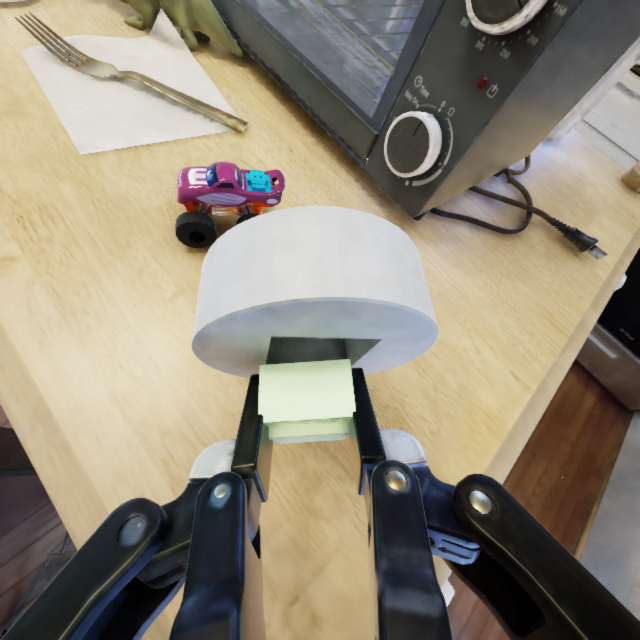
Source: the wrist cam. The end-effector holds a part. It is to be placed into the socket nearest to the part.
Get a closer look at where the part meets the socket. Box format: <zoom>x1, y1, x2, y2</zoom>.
<zoom>190, 260, 440, 510</zoom>
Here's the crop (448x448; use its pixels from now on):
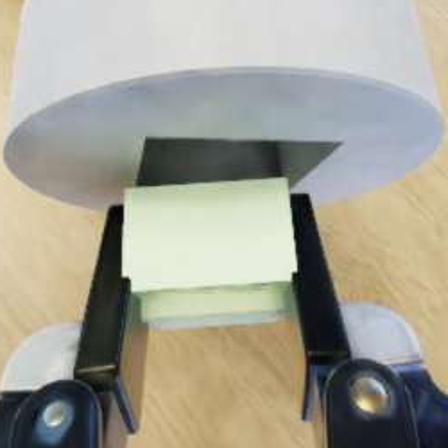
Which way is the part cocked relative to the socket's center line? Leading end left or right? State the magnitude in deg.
0°
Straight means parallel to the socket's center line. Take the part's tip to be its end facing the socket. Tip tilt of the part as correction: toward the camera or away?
As correction, the tip should be tilted 2° toward the camera.
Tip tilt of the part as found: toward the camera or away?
As found, the tip is tilted 2° away from the camera.
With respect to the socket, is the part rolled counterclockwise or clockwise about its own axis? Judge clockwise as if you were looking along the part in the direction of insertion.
counterclockwise
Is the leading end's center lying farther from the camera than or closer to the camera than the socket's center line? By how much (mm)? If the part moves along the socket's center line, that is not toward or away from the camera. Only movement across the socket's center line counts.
farther, 8.6 mm
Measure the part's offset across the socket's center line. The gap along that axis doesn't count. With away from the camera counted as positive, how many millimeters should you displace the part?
-8.6 mm
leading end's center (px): [211, 205]
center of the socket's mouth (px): [227, 171]
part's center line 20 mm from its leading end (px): [215, 300]
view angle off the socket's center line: 72°
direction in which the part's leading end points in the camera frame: [-0.06, -0.89, 0.45]
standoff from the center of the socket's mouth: 4.8 mm
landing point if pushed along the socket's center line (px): [210, 184]
